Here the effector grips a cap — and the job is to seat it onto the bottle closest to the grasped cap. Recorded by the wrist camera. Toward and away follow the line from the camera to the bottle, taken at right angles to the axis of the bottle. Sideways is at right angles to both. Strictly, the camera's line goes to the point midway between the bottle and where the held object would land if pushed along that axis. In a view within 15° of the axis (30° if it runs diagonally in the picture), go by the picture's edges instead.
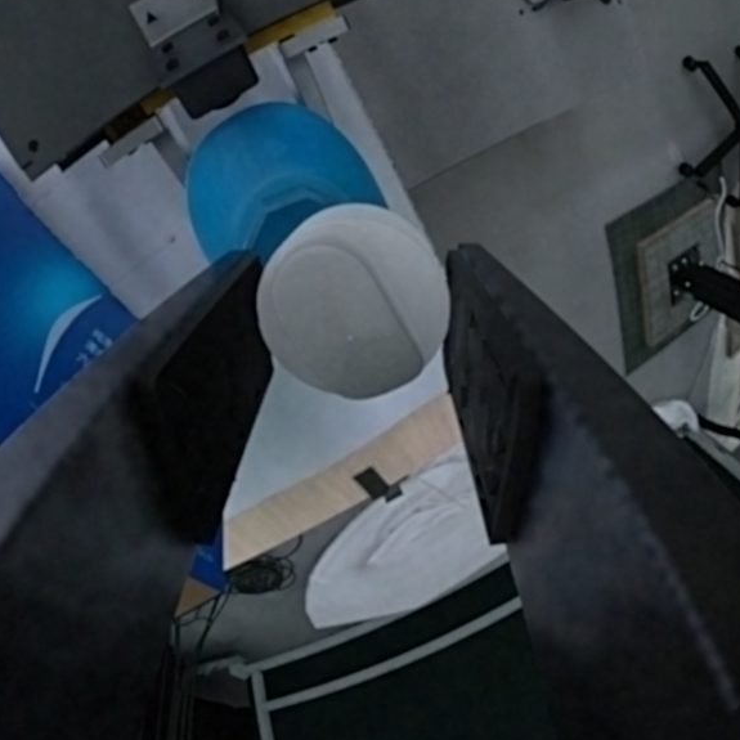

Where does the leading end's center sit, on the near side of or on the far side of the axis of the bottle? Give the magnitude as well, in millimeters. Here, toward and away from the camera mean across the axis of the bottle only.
6.7 mm to the far side

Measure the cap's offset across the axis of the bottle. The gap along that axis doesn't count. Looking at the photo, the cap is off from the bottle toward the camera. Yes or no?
No

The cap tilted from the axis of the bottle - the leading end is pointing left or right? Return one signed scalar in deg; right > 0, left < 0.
+13

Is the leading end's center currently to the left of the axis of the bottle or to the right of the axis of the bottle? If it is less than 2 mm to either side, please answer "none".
Right

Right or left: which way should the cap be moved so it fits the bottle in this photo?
left

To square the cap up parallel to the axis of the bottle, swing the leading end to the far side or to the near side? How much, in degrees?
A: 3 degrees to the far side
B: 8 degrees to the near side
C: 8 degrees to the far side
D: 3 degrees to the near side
B

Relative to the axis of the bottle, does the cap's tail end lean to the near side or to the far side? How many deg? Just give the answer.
8 degrees to the near side

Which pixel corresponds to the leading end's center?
[356, 283]

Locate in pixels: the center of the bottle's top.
[304, 251]

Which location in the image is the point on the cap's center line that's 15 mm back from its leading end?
[352, 312]

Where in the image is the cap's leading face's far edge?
[388, 348]

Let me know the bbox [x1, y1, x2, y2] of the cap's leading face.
[277, 204, 436, 354]

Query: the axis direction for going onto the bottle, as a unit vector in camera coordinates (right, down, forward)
[-0.28, -0.39, 0.88]

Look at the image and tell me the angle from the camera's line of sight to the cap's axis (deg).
19

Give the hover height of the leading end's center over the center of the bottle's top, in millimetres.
13.5

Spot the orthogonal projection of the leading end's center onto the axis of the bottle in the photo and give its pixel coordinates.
[312, 270]

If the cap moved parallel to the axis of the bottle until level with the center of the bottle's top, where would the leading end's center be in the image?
[343, 263]

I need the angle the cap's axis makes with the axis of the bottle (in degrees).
15

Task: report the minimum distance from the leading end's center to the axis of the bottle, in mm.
9.1
